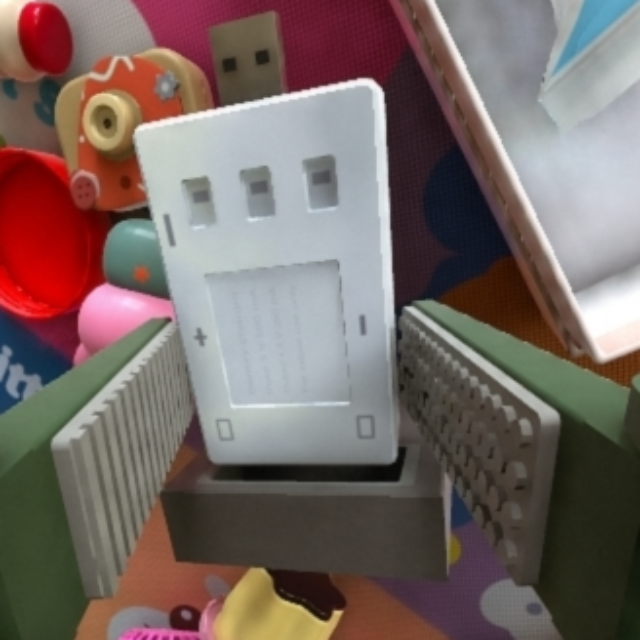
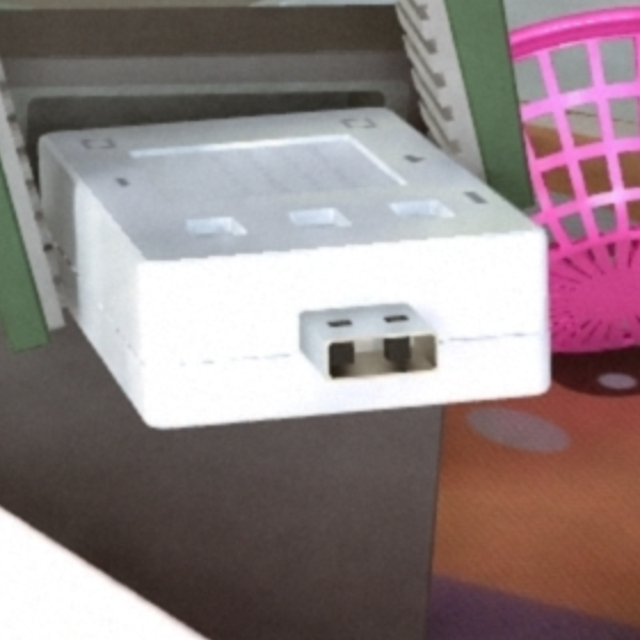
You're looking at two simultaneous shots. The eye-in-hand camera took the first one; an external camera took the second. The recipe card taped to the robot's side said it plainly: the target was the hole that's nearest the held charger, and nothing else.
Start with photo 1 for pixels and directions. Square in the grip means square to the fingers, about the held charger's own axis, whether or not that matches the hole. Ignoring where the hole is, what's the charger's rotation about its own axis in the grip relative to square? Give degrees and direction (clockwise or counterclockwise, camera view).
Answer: 13° clockwise
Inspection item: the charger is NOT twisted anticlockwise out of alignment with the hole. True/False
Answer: False
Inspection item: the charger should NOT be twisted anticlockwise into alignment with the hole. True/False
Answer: True
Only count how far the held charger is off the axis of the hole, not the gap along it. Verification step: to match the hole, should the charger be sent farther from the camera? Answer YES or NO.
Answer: NO
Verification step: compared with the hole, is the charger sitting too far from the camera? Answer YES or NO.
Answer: YES
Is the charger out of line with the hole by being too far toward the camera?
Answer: No
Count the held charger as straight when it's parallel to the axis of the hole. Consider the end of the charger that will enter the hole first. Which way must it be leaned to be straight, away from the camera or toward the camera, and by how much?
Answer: Toward the camera, 8°
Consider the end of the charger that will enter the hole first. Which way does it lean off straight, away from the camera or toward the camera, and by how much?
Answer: Away from the camera, 8°
